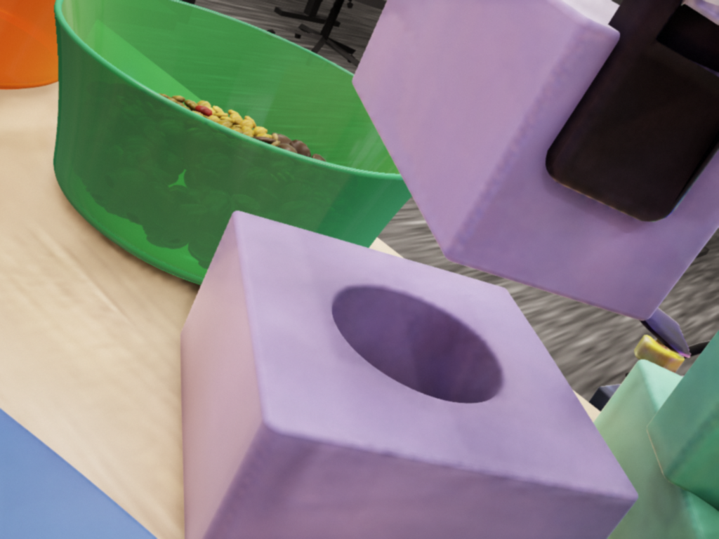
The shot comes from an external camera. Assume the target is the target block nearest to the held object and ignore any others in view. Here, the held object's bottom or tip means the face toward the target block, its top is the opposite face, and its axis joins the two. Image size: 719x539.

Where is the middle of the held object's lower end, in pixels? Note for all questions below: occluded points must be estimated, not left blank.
(476, 185)
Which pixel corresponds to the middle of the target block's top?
(418, 338)
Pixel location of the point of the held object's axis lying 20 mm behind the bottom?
(528, 89)
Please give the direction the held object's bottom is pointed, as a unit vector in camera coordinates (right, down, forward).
[-0.41, 0.81, 0.42]
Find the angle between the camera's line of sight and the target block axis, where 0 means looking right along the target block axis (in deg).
64
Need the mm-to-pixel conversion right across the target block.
4.8
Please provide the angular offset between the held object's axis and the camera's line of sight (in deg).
74
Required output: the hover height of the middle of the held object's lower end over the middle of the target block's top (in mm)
36.0
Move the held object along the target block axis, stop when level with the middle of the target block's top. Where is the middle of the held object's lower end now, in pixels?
(396, 335)
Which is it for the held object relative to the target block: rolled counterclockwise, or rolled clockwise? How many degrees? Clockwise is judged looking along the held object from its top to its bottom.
0°
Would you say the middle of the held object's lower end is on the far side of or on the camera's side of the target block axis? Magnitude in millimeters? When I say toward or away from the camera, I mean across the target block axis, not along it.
3.4 mm to the camera's side
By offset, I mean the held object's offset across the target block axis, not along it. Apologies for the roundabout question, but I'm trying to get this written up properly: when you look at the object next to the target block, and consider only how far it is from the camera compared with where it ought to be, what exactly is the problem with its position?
It's too close to the camera
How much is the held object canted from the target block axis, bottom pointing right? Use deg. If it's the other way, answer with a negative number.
-1
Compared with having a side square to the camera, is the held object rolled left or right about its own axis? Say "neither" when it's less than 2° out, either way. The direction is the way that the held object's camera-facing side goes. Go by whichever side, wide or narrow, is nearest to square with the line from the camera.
Right
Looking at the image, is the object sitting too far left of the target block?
Yes
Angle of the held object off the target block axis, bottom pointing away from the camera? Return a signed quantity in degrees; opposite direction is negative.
1
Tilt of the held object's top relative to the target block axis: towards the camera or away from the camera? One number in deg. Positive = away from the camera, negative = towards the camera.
-1
